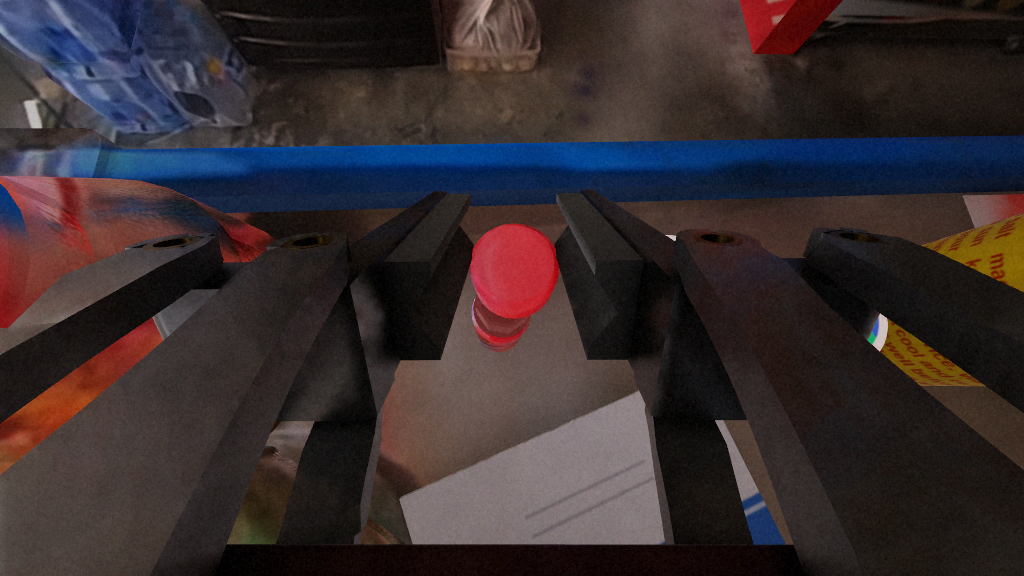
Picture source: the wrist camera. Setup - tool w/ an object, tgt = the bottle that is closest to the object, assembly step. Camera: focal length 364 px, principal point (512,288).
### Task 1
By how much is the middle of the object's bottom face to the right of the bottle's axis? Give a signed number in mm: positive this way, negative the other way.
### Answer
3.1

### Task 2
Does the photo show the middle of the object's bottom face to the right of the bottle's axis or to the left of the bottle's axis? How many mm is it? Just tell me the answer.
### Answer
3.1 mm right

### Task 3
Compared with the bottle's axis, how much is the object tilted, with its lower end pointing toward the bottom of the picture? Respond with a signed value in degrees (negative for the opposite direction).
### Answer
0

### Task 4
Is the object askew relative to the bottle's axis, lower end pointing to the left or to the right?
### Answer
right

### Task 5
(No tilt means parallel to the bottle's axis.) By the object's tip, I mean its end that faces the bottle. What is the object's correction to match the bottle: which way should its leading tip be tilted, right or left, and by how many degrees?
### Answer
Left, 4 degrees

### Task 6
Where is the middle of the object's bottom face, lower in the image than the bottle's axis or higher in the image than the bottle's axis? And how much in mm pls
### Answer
3.7 mm higher

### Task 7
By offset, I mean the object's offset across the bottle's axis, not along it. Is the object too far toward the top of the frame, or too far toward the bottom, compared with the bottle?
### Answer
Too far toward the top

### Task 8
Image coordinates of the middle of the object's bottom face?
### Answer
(514,279)

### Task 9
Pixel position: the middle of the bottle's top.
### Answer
(503,299)

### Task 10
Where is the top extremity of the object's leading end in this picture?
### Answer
(514,241)

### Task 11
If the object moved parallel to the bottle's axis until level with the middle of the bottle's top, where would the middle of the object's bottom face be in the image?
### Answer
(511,291)

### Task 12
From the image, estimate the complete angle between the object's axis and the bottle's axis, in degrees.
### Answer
4
